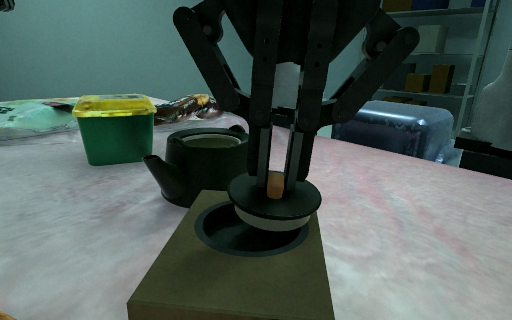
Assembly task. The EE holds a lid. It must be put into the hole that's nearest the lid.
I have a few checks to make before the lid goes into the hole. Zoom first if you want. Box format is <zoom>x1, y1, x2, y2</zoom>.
<zoom>160, 80, 400, 320</zoom>
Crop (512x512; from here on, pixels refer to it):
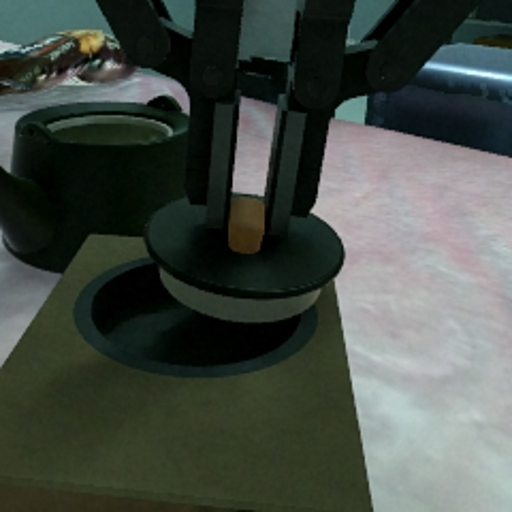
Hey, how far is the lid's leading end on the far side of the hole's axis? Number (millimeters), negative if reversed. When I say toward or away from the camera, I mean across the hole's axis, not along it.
12.4
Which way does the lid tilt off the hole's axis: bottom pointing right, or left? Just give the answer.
left
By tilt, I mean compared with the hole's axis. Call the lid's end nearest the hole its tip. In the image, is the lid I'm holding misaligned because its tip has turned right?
No
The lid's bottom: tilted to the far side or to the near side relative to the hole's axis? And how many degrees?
5° to the far side
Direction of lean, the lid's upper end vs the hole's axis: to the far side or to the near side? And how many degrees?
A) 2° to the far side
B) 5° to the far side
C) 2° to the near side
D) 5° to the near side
D
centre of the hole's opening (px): (195, 304)
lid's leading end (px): (239, 274)
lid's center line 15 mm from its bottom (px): (245, 231)
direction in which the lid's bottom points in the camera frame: [-0.08, 0.91, 0.40]
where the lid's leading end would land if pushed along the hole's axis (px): (239, 286)
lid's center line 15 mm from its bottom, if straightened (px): (242, 229)
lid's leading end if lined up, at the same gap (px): (196, 292)
